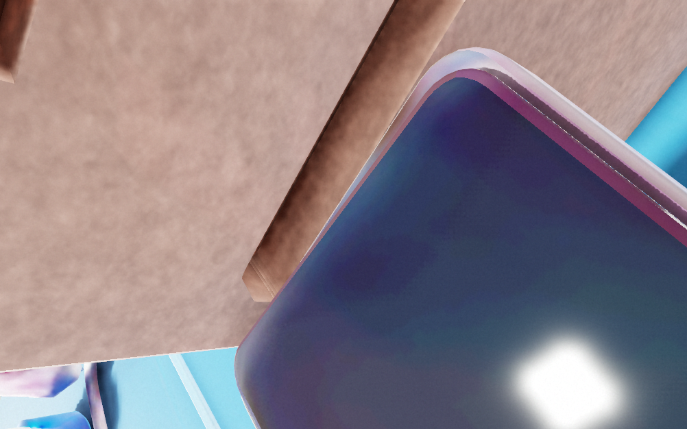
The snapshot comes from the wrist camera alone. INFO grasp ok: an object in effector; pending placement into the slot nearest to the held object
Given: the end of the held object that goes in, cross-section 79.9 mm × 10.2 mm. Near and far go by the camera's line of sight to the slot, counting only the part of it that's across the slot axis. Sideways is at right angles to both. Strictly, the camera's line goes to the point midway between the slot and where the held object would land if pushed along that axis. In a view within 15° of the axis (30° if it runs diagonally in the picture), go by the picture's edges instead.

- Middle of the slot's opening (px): (350, 139)
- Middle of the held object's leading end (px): (323, 230)
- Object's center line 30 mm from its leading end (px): (430, 374)
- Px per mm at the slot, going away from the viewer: 3.5
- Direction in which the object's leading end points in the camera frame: [-0.53, -0.68, 0.51]
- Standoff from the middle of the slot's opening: 12.8 mm
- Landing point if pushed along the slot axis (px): (288, 189)
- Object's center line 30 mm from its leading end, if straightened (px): (435, 364)
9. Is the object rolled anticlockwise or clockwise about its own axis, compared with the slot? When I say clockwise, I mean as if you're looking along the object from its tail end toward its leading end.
Anticlockwise
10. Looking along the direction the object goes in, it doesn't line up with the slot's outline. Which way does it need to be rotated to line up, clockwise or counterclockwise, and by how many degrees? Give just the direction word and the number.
clockwise 2
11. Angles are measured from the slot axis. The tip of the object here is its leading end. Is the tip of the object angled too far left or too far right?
Too far right
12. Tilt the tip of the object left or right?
Left
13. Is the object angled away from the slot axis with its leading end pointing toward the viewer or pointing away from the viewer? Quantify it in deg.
Toward, 5°
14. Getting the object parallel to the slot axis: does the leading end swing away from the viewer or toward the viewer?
Away
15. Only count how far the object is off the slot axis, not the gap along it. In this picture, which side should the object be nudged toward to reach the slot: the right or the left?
It should be nudged toward the right.
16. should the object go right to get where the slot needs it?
yes
